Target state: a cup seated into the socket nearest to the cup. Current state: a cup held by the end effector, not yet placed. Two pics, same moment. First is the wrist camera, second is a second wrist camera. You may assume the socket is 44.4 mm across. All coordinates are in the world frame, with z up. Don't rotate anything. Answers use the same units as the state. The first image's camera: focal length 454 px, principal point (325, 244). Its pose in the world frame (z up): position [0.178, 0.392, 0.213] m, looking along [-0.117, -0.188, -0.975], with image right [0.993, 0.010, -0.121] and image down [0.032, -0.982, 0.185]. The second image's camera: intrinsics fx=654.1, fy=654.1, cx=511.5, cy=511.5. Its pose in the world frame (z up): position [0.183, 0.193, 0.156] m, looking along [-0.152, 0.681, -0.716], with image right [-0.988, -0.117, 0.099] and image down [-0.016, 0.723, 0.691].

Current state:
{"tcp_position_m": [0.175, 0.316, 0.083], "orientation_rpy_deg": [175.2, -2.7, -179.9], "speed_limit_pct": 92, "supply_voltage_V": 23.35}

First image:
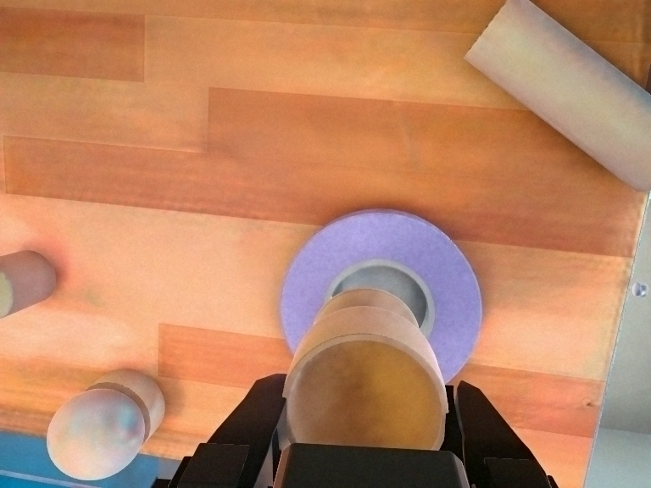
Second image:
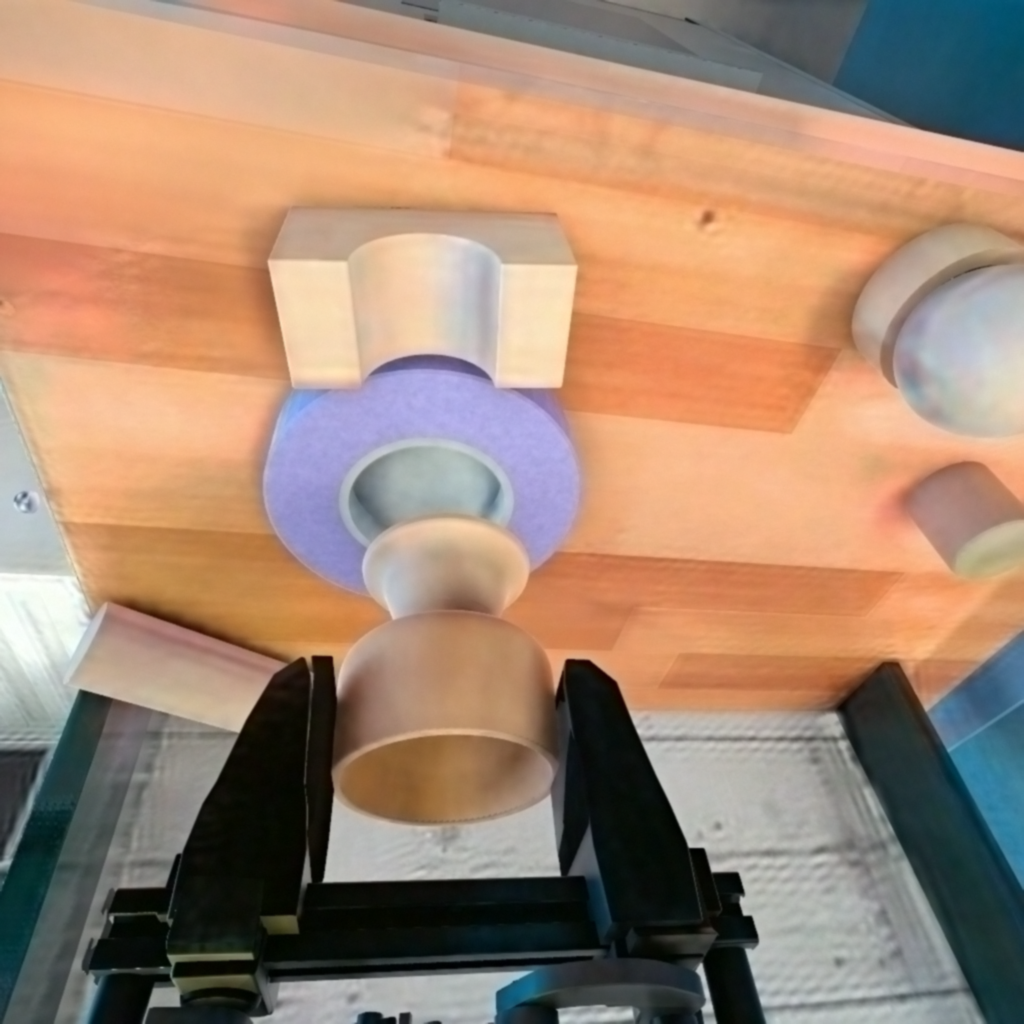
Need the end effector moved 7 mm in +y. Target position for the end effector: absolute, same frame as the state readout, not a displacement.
[0.175, 0.323, 0.083]

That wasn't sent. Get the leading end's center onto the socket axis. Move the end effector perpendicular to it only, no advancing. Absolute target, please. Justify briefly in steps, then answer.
Now at [0.175, 0.316, 0.083]
Move by [0.005, 0.002, 0.000]
x: 0.175 + 0.005 = 0.180
y: 0.316 + 0.002 = 0.318
z: 0.083 + 0.000 = 0.083
Answer: [0.180, 0.318, 0.083]

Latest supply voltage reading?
23.35 V
